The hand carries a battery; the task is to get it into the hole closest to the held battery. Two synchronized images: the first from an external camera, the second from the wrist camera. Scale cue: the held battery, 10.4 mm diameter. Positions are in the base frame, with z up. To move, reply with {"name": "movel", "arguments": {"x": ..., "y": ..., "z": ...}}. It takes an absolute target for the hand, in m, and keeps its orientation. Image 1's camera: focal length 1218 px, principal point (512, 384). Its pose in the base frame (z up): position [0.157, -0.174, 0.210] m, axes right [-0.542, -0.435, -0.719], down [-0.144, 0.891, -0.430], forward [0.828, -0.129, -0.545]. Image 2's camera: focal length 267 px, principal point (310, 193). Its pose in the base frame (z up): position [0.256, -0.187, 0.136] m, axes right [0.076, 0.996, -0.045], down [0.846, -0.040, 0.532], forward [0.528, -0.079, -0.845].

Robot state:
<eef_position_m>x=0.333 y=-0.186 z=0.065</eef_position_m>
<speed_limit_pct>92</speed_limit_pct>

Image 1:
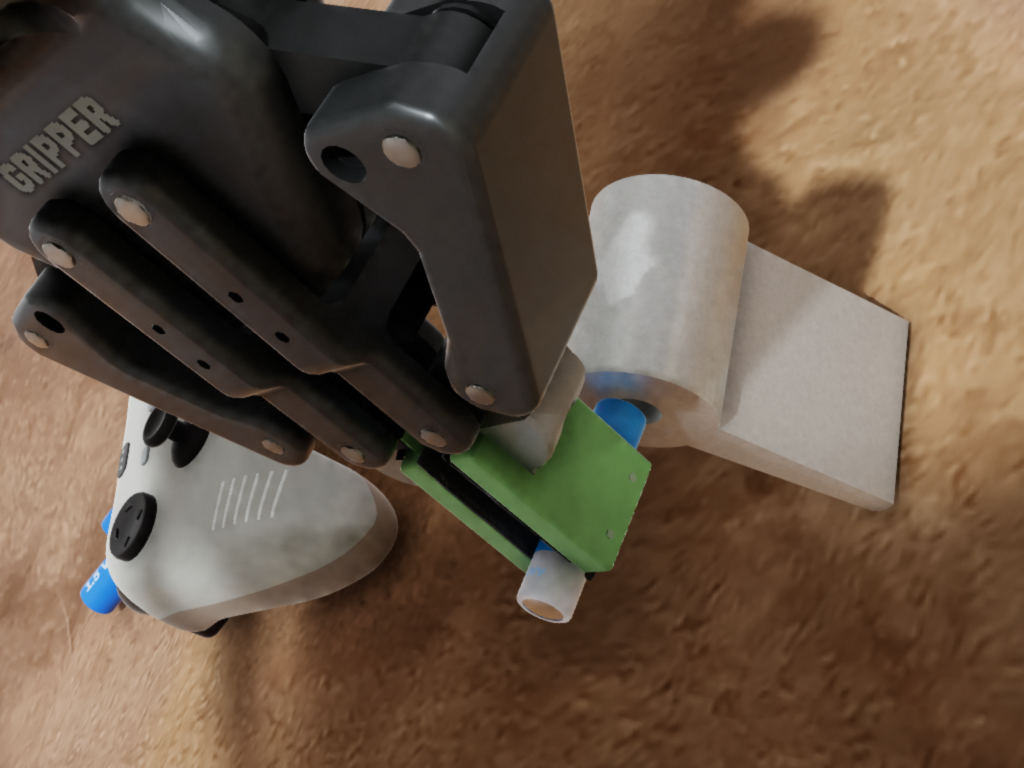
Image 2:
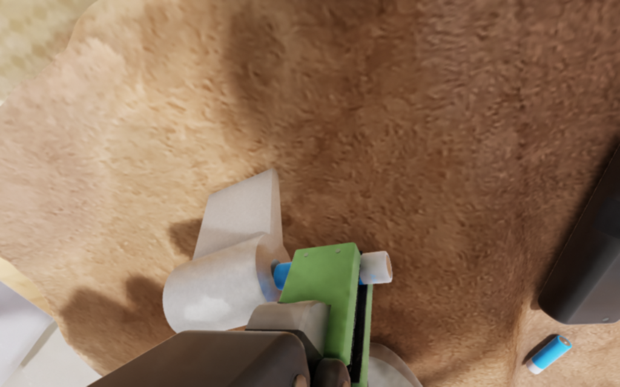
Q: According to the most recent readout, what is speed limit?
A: 92%
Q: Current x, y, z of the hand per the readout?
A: x=0.333 y=-0.186 z=0.065
